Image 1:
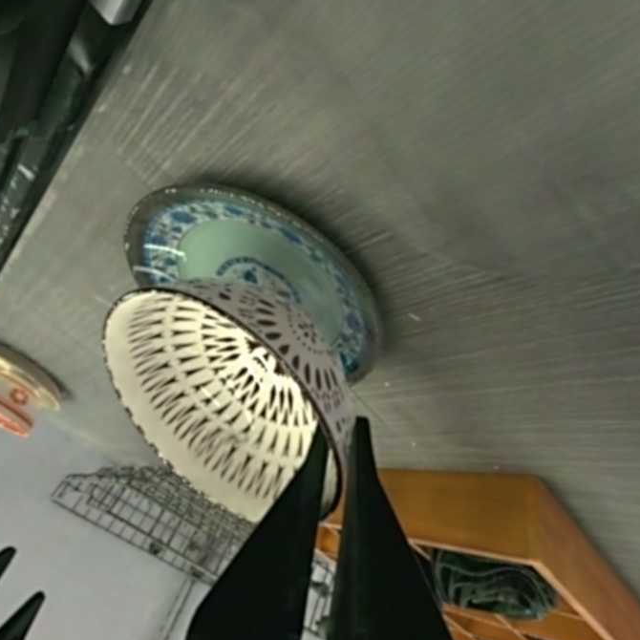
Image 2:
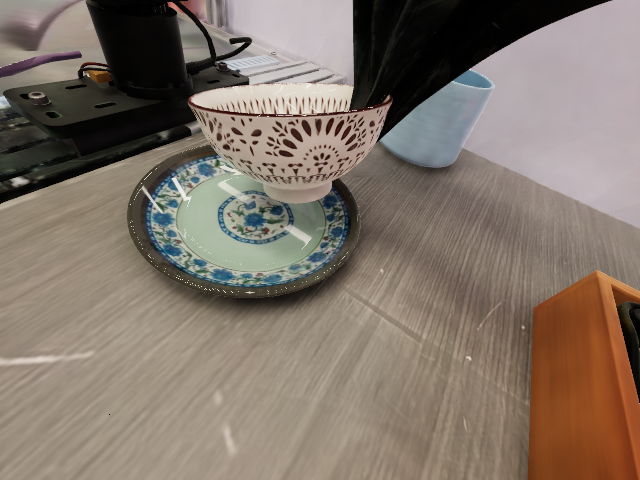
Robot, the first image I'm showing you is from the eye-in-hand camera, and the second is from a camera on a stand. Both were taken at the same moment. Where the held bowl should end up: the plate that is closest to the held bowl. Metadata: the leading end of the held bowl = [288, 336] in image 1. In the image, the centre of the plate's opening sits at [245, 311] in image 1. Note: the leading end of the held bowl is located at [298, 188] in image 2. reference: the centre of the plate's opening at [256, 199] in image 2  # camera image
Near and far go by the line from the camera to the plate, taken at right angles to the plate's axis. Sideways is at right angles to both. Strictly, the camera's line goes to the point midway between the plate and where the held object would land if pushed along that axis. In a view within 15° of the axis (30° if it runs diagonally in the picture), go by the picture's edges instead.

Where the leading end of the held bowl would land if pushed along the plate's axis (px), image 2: [296, 196]
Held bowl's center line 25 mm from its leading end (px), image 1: [260, 365]
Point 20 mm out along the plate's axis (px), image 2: [256, 175]
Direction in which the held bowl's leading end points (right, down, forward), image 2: [0.00, 0.80, 0.59]
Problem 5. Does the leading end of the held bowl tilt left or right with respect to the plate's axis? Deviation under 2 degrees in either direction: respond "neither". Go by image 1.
Right
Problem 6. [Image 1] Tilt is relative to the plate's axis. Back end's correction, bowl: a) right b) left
a
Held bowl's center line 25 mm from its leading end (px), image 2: [296, 154]
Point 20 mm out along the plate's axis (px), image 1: [226, 338]
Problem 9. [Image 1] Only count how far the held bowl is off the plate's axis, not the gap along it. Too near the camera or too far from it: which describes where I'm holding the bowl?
Too near the camera.
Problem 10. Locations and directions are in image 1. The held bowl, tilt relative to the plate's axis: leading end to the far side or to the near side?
Far side
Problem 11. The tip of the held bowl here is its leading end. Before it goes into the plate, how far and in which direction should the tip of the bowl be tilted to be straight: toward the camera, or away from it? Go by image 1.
10° toward the camera
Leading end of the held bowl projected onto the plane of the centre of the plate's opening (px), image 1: [294, 324]
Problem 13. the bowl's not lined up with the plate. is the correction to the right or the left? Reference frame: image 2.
to the left
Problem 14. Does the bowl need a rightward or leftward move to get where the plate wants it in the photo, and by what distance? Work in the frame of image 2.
Leftward, 28.9 mm
